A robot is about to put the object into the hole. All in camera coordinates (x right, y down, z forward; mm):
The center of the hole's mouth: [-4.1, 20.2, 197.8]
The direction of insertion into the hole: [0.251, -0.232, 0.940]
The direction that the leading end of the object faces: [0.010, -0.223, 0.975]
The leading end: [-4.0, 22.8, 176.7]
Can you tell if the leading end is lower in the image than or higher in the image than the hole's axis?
higher

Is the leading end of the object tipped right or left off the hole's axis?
left

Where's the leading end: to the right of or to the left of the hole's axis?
right
